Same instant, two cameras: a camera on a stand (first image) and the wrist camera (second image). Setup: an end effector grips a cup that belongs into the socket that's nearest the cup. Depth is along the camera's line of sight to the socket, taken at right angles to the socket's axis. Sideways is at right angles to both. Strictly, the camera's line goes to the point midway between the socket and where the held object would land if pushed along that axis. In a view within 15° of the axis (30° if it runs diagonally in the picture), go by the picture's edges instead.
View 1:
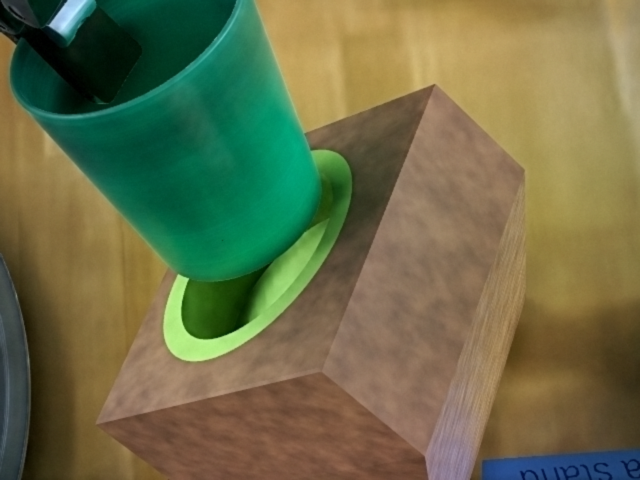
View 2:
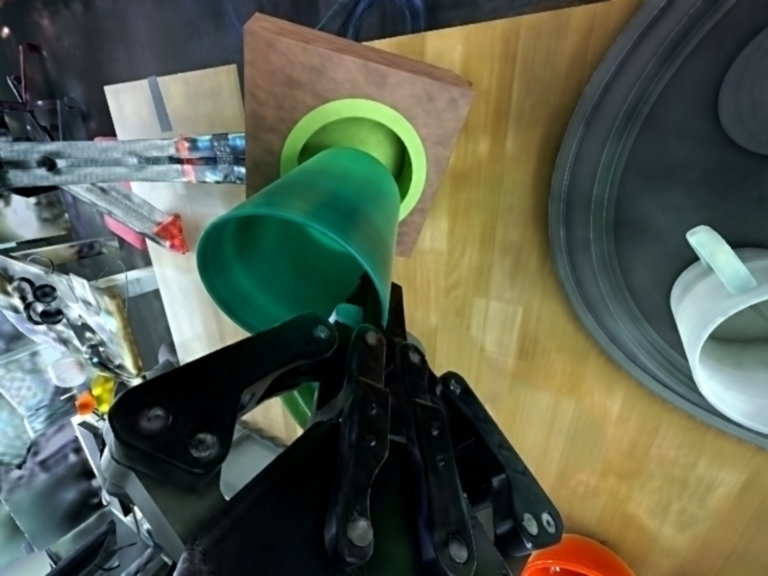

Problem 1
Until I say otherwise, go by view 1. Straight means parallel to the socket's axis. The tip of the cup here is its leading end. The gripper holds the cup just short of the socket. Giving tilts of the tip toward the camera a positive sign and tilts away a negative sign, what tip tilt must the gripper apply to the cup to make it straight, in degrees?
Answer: +15°
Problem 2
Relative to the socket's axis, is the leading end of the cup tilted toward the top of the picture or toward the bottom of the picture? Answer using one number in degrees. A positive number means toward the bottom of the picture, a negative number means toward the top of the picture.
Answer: 14
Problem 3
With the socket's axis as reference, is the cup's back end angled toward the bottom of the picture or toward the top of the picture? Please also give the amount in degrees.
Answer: 14° up
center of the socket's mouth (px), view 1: [255, 253]
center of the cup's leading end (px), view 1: [242, 217]
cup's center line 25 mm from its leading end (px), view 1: [208, 163]
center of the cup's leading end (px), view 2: [351, 196]
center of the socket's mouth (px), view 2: [355, 178]
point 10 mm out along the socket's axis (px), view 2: [357, 187]
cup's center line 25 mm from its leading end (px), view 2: [337, 220]
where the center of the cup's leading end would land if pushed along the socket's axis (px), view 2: [350, 187]
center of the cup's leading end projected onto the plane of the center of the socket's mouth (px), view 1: [265, 237]
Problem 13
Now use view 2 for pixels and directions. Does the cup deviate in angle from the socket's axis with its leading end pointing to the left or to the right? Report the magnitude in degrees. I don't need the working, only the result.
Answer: 20° right
